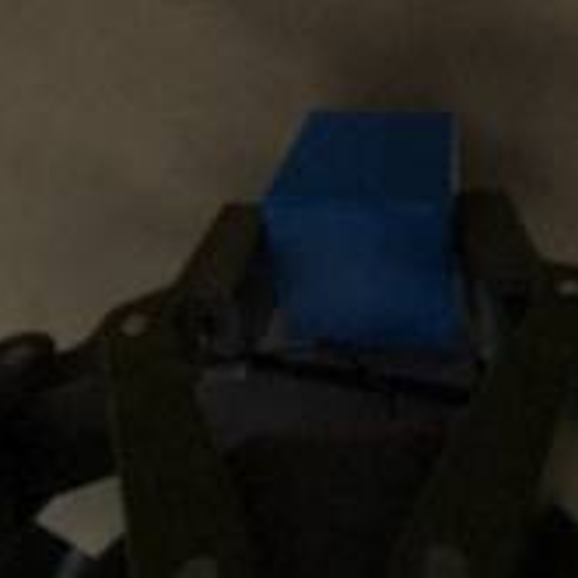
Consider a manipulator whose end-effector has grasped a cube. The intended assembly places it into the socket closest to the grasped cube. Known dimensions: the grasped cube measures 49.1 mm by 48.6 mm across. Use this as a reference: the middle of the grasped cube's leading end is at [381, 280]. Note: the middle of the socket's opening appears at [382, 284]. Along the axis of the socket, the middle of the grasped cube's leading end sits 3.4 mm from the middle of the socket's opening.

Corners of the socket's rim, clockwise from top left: [331, 226], [465, 239], [454, 364], [281, 338]
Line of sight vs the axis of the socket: 46 deg
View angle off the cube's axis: 45 deg
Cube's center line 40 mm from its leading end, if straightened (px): [374, 173]
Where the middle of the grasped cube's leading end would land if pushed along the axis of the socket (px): [381, 289]
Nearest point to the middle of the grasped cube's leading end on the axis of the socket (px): [382, 275]
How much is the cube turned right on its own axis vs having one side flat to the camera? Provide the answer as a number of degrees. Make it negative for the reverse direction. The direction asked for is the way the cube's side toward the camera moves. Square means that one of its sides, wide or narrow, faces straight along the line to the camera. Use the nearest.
-14
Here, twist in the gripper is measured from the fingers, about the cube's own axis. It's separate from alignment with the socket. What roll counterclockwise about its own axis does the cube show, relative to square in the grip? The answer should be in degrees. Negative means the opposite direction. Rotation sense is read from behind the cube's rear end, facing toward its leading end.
-10
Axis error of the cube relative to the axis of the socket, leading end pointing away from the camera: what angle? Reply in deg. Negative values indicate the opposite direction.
+2
